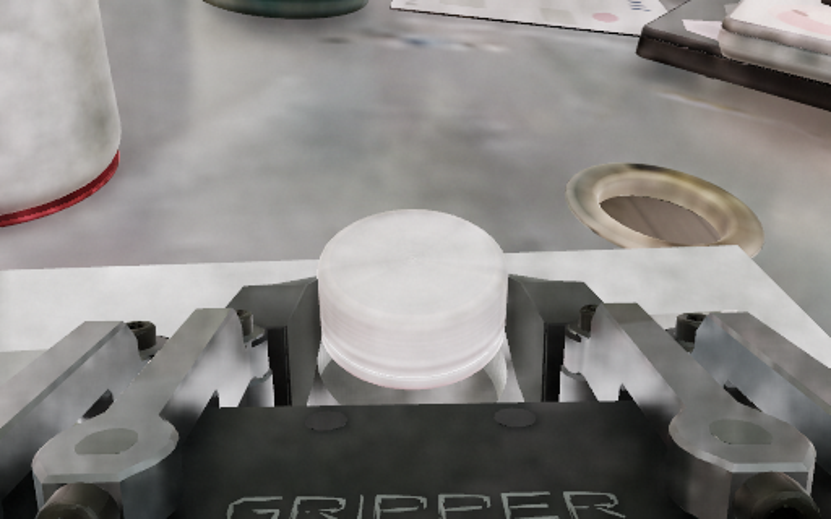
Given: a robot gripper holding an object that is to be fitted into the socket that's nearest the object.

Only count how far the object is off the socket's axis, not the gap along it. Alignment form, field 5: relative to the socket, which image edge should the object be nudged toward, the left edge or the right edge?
Right edge
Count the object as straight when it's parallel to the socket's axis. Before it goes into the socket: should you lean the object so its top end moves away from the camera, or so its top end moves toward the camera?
away
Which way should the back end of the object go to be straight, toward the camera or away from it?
Away from the camera, by 4°.
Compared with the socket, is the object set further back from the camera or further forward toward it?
Further back
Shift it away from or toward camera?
Toward
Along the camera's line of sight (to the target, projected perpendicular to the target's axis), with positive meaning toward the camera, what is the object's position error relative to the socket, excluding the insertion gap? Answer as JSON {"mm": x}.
{"mm": -5.8}
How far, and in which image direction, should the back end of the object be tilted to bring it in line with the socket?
5° to the right
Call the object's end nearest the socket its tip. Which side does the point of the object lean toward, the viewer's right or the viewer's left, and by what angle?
The viewer's right, 5°
